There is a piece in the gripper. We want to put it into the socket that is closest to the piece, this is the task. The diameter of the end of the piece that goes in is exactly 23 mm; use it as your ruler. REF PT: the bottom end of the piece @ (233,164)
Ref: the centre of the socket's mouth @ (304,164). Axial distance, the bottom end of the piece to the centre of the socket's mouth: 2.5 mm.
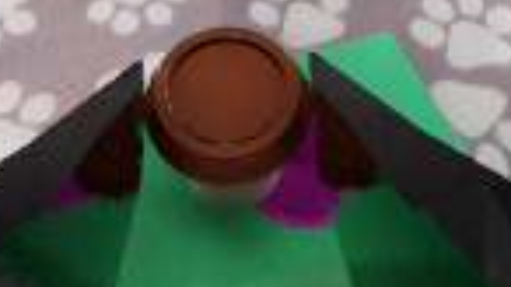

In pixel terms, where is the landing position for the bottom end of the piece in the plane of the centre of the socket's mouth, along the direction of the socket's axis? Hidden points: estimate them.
(233,170)
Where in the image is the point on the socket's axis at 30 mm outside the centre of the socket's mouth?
(308,74)
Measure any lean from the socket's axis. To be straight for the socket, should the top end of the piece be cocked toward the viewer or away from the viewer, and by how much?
Away from the viewer, 8°
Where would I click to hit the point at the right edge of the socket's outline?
(362,164)
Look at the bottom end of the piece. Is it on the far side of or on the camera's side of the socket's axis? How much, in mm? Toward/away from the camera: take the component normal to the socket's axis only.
1.7 mm to the camera's side
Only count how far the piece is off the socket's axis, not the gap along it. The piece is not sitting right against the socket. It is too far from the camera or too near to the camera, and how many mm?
Too near to the camera, by 1.7 mm.
